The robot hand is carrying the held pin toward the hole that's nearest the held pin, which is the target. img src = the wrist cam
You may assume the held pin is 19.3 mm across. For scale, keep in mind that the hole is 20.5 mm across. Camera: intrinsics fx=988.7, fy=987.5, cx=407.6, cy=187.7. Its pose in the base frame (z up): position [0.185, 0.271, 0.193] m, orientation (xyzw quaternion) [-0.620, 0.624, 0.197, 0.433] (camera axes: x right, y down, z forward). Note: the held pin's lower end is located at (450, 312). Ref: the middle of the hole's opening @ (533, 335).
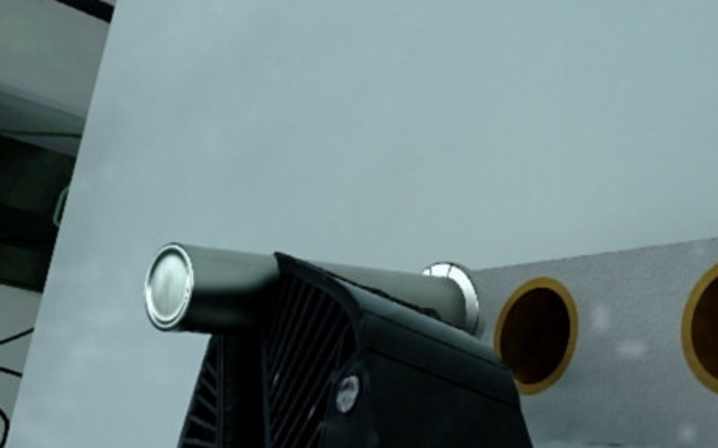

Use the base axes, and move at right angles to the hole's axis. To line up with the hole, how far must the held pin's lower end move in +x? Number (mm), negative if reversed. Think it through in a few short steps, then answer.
Move down in the image ≈ -0.2 mm, along [-0.97, 0.23, 0.00]
Move away from the camera ≈ 0.4 mm, along [0.23, 0.97, 0.00]
x: -0.2 × -0.97 + 0.4 × 0.23 = 0.3 mm
Final answer: 0.3
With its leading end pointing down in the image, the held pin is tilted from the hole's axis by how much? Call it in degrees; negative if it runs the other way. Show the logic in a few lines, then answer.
Leading end at (450, 312)
50 mm back along its center line: (241, 293)
If it were straight, that would be at (223, 246)
The difference has a component of 39.5 px down in the image
At about 6.15 px/mm, that's 39.5 / 6.15 = 6.4 mm
Its rear end leans asin(6.4 / 50) = 7° that way, so its leading end points up in the image
Final answer: -7
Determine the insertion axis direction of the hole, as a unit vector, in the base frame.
[0.00, 0.00, -1.00]
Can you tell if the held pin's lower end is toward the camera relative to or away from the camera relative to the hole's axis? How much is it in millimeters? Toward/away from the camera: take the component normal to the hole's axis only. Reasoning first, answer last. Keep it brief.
Leading end at (450, 312), hole at (533, 335)
Gap along the axis ≈ 23.0 mm
Pushed straight in, it lands at (534, 336)
Its miss has a component of 1.3 px toward the camera
Scale that way ≈ 3.3 px/mm
Offset = 1.3 / 3.3 = 0.4 mm
Final answer: 0.4 mm toward
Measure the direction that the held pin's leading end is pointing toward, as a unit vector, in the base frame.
[0.17, 0.15, -0.97]
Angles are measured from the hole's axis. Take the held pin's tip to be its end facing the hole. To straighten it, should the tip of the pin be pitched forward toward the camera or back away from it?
The tip should be pitched forward toward the camera.
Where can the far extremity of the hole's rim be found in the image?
(502, 326)
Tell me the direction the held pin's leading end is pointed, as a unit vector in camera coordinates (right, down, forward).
[0.70, 0.15, 0.70]
